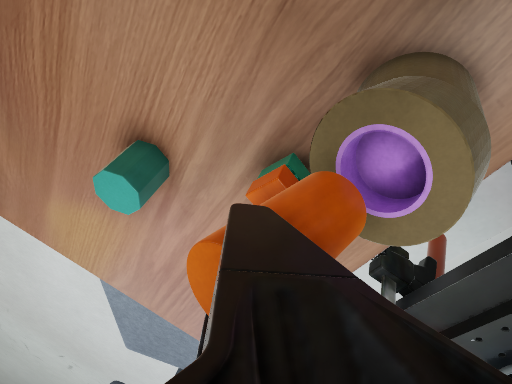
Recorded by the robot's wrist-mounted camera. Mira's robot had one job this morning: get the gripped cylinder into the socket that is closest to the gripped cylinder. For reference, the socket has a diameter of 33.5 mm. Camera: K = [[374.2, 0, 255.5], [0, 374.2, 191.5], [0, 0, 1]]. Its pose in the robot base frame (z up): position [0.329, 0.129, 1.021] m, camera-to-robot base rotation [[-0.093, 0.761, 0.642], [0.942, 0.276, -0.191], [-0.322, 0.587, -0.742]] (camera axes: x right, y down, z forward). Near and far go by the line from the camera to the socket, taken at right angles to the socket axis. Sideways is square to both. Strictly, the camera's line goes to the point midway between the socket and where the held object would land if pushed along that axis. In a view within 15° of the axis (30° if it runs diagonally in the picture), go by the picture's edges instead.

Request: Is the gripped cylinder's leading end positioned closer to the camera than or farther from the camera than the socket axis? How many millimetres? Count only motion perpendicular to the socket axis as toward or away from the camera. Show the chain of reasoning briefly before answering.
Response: Leading end at (330, 207), socket at (380, 172)
Gap along the axis ≈ 18.9 mm
Pushed straight in, it lands at (352, 189)
Its miss has a component of 32.3 px farther from the camera
Scale that way ≈ 2.21 px/mm
Offset = 32.3 / 2.21 = 14.6 mm
Answer: farther, 14.6 mm
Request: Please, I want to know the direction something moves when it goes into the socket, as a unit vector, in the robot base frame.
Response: [0.13, 0.35, -0.93]
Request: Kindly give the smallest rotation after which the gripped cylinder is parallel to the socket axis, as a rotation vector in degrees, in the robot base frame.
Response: [0, 1, 0]
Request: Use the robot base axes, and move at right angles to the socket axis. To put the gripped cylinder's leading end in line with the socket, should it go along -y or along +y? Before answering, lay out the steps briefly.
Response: Move down in the image ≈ 1.9 mm, along [0.42, 0.83, 0.37]
Move farther from the camera ≈ -14.6 mm, along [0.90, -0.44, -0.04]
y: 1.9 × 0.83 + -14.6 × -0.44 = 8.0 mm
Answer: +y
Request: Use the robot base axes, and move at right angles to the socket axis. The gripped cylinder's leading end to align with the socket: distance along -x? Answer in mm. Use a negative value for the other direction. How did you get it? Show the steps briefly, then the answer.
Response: Move down in the image ≈ 1.9 mm, along [0.42, 0.83, 0.37]
Move farther from the camera ≈ -14.6 mm, along [0.90, -0.44, -0.04]
x: 1.9 × 0.42 + -14.6 × 0.9 = -12.3 mm
Answer: 12.3
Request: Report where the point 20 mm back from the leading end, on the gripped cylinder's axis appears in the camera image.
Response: (302, 228)
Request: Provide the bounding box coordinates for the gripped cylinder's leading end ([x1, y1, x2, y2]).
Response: [297, 170, 367, 241]
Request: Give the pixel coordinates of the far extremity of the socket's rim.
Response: (351, 195)
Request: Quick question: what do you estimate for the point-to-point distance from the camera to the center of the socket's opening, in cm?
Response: 15.2 cm
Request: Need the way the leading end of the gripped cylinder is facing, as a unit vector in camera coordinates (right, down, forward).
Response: [0.62, -0.34, 0.71]
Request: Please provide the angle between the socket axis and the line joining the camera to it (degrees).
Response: 28 degrees
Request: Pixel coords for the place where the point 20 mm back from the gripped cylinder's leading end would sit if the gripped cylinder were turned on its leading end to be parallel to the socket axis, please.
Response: (302, 229)
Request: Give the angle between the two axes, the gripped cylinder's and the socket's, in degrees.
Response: 1 degree
